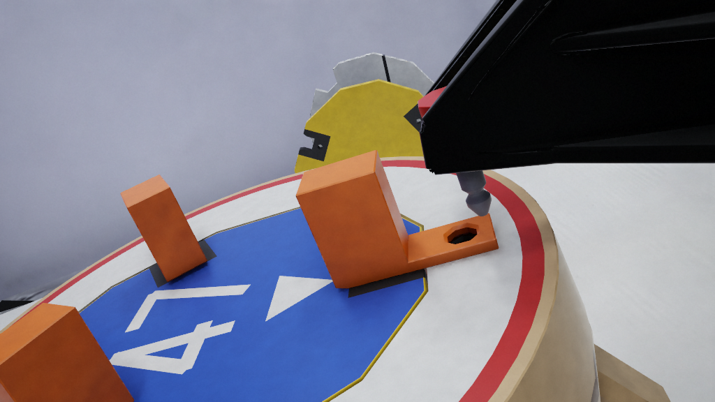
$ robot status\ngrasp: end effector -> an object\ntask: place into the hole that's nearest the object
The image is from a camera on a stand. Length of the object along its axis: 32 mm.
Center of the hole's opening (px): (461, 233)
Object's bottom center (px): (483, 214)
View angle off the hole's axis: 61.6 degrees
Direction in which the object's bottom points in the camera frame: [0.36, 0.85, 0.39]
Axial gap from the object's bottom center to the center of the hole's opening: 5.8 mm
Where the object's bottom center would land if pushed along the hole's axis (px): (489, 234)
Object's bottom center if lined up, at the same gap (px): (455, 214)
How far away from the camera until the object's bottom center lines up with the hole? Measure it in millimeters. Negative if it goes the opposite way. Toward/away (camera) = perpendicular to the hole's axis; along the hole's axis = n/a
4.7
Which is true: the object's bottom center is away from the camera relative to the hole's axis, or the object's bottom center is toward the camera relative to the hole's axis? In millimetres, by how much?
4.7 mm toward
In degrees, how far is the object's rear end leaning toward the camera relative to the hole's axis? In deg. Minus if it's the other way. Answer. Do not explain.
0.3
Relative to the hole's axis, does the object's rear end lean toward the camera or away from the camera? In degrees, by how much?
0.3 degrees toward
